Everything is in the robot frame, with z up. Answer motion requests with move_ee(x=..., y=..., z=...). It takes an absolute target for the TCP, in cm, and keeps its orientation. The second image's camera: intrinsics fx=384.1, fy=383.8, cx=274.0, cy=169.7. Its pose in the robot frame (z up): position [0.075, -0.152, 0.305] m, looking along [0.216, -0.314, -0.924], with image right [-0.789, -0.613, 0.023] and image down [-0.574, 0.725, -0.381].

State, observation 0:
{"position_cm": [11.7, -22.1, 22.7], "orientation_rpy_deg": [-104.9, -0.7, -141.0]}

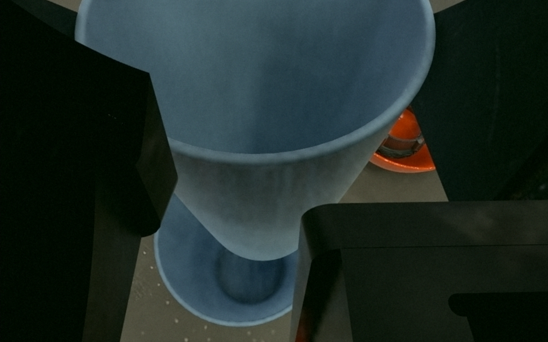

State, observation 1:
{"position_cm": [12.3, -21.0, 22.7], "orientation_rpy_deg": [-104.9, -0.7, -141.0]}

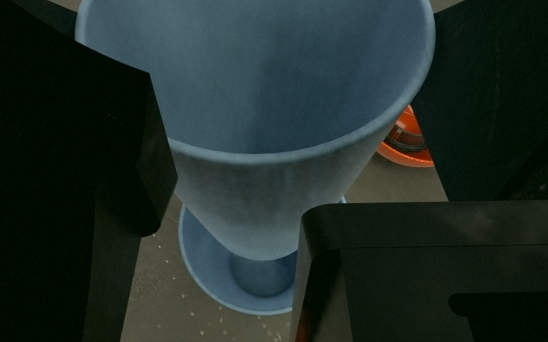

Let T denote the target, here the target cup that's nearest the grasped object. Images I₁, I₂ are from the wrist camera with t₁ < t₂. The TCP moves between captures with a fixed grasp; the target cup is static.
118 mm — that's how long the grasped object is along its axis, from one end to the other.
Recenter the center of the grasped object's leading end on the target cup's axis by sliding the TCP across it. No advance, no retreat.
move_ee(x=11.7, y=-20.5, z=22.7)
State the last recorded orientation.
[-104.9, -0.7, -141.0]
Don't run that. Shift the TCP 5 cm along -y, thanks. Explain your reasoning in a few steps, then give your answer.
Now at [12.3, -21.0, 22.7]
Move by [0.0, -5.0, 0.0]
x: 12.3 + 0.0 = 12.3
y: -21.0 - 5.0 = -26.0
z: 22.7 + 0.0 = 22.7
Answer: move_ee(x=12.3, y=-26.0, z=22.7)
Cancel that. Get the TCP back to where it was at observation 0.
move_ee(x=11.7, y=-22.1, z=22.7)
